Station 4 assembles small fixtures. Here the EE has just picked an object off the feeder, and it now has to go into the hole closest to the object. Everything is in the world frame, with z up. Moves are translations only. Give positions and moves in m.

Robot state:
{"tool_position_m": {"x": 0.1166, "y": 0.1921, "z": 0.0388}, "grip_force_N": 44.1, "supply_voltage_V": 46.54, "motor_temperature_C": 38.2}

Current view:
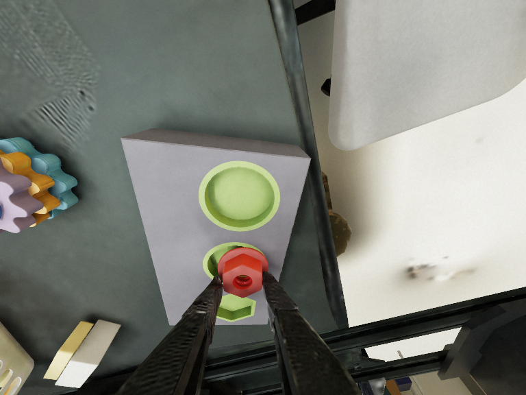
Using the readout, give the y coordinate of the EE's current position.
0.1921 m
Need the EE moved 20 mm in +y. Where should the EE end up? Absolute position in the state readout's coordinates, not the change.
{"x": 0.1166, "y": 0.2121, "z": 0.0388}
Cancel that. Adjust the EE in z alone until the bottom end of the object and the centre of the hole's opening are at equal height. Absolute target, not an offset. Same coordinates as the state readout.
{"x": 0.1166, "y": 0.1921, "z": 0.0366}
